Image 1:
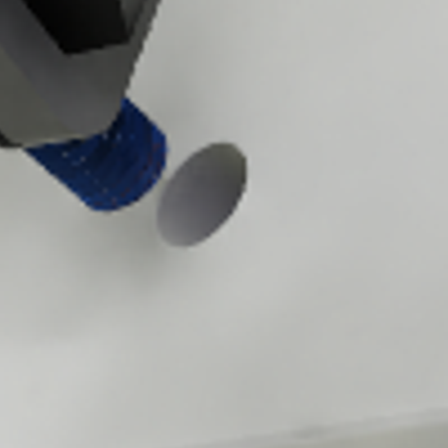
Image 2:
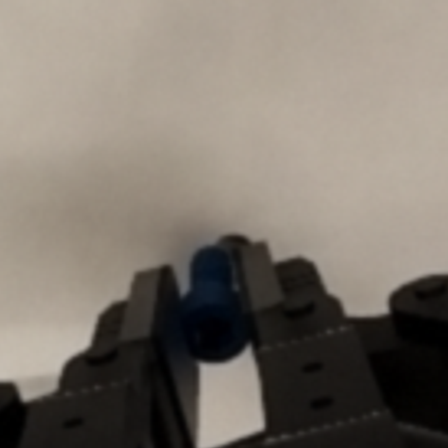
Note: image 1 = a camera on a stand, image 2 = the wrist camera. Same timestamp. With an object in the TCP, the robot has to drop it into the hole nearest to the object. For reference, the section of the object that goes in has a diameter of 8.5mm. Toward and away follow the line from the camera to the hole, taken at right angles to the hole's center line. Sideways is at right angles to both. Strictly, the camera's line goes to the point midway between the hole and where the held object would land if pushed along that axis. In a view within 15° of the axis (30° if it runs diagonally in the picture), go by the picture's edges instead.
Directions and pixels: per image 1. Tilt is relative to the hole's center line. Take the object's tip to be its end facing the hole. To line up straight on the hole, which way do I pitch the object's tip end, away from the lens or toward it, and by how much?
Toward the lens, 5.8°
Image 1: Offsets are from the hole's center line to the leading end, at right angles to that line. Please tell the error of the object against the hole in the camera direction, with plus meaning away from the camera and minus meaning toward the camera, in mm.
+4.0 mm
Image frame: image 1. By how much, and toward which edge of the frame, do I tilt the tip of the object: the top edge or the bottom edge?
4.5° toward the top edge
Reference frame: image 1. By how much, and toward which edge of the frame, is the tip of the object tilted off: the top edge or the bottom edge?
4.5° toward the bottom edge
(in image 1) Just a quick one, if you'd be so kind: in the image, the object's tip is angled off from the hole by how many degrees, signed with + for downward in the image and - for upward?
+4.5°
